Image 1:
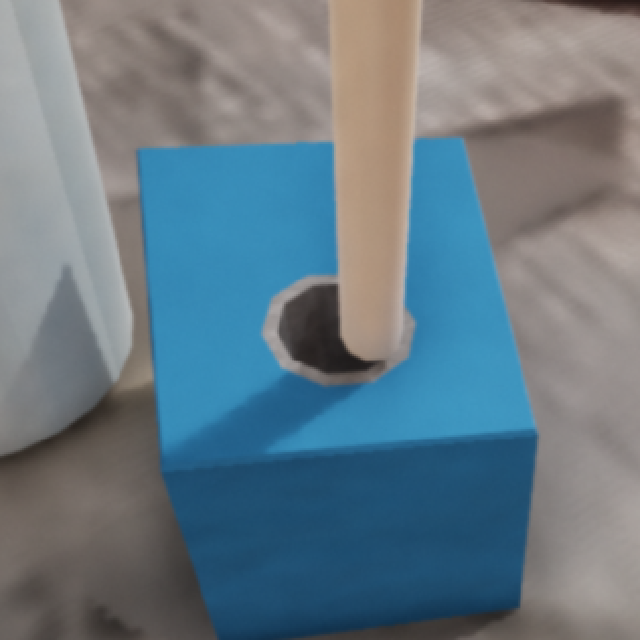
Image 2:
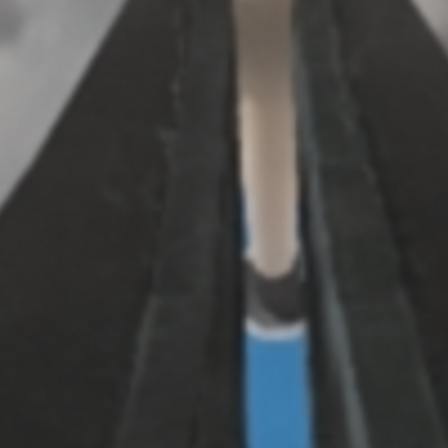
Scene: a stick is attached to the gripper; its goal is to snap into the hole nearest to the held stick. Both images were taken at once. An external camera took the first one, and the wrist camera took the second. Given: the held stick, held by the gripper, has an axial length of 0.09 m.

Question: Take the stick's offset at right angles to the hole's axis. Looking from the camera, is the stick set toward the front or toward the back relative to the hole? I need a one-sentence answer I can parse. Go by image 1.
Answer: It is set toward the front.
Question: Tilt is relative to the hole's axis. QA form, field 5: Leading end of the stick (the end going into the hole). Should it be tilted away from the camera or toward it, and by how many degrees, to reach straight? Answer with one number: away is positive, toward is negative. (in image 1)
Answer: -13.3°
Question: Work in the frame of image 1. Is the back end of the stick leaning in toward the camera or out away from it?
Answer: toward
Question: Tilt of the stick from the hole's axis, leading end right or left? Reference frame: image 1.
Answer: left
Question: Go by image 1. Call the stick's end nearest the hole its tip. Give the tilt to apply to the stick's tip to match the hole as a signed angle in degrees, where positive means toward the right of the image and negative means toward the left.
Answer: +2.3°
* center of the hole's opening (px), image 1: [339, 327]
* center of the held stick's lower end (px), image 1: [371, 337]
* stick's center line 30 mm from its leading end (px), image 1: [374, 67]
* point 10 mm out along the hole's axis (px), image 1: [329, 233]
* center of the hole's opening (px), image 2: [276, 288]
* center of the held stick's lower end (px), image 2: [273, 258]
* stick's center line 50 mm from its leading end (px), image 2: [268, 136]
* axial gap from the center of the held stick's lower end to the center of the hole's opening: 2 mm
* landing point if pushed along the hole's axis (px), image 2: [275, 258]
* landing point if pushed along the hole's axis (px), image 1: [372, 352]
